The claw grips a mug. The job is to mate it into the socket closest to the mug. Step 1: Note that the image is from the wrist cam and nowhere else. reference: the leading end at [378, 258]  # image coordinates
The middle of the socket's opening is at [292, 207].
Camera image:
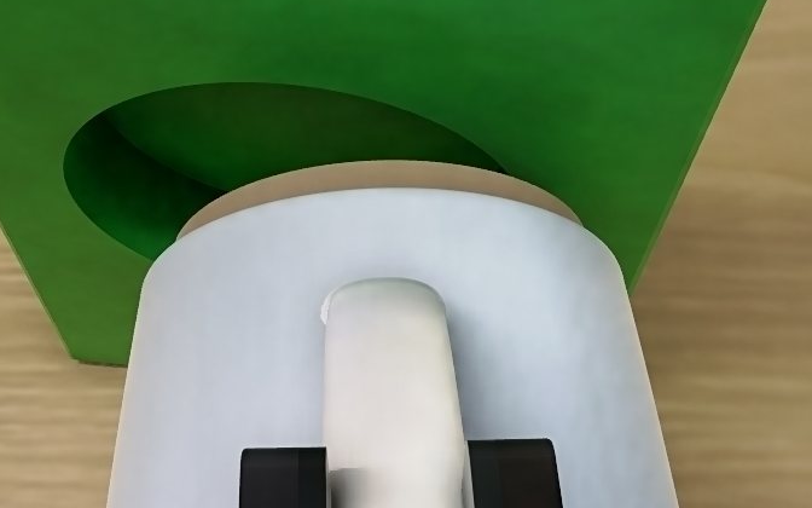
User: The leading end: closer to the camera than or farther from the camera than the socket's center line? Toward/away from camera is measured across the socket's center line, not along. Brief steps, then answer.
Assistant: Leading end at [378, 258], socket at [292, 207]
Gap along the axis ≈ 11.6 mm
Pushed straight in, it lands at [384, 198]
Its miss has a component of 20.2 px closer to the camera
Scale that way ≈ 2.56 px/mm
Offset = 20.2 / 2.56 = 7.9 mm
So: Closer
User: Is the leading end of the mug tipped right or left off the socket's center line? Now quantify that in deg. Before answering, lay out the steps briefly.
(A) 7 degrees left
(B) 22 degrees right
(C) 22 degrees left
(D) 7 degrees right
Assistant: Leading end at [378, 258]
30 mm back along its center line: [385, 431]
If it were straight, that would be at [362, 430]
The difference has a component of 23.4 px right
At about 6.32 px/mm, that's 23.4 / 6.32 = 3.7 mm
Its back end leans asin(3.7 / 30) = 7° that way, so its leading end points left
So: A
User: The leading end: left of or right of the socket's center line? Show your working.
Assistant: Leading end at [378, 258], socket at [292, 207]
Gap along the axis ≈ 11.6 mm
Pushed straight in, it lands at [384, 198]
Its miss has a component of 90.3 px right
Scale that way ≈ 5.62 px/mm
Offset = 90.3 / 5.62 = 16.1 mm
So: Right
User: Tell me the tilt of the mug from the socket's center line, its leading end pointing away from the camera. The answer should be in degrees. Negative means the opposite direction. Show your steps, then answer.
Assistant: If it were straight, the mug would be seen about 65° from end-on
It's seen about 65° from end-on
Its back end leans 65 - 65 = 0°
So: 0
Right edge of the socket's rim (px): [522, 235]
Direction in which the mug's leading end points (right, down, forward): [-0.01, -0.86, 0.51]
